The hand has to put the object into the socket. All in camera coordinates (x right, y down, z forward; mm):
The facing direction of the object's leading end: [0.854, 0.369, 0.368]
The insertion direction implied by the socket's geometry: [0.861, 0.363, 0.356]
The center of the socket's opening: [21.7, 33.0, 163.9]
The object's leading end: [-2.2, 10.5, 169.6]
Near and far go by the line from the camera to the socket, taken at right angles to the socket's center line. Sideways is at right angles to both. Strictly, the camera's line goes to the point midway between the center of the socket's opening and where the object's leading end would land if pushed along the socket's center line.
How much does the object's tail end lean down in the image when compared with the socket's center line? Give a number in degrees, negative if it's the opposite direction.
0
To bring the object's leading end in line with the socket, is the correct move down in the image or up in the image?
Down
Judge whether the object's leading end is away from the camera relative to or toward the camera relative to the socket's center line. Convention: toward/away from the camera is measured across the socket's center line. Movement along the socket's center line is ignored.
Away
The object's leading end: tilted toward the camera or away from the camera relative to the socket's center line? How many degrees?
1° away
